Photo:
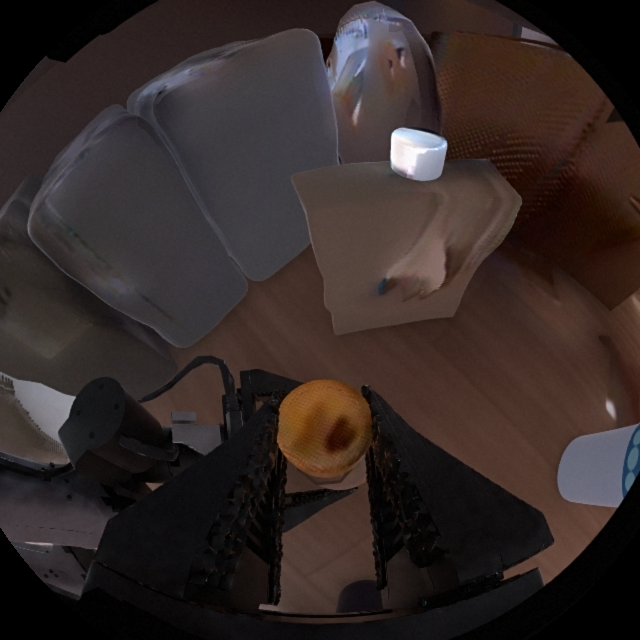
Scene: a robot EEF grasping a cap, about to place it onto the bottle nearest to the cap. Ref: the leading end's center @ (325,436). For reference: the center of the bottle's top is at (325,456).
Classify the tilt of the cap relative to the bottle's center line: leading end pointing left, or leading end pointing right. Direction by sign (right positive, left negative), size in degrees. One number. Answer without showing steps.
-6
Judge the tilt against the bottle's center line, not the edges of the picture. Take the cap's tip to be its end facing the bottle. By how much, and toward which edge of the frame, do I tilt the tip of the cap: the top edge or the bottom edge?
14° toward the top edge
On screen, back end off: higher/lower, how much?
Higher, 14°
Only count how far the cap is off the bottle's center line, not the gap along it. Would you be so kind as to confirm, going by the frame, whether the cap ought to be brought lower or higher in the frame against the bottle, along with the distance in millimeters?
Lower, 8.5 mm
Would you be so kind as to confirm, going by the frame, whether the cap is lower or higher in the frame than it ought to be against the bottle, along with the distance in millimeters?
Higher, 8.5 mm
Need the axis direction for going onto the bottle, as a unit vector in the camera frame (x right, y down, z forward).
[0.15, 0.41, 0.90]
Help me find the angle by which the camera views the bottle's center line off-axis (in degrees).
9°
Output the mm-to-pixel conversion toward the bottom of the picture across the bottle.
2.3
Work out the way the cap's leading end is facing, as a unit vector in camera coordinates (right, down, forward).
[0.04, 0.62, 0.79]
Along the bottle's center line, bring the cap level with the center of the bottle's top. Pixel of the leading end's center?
(328,436)
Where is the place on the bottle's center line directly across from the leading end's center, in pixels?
(321,458)
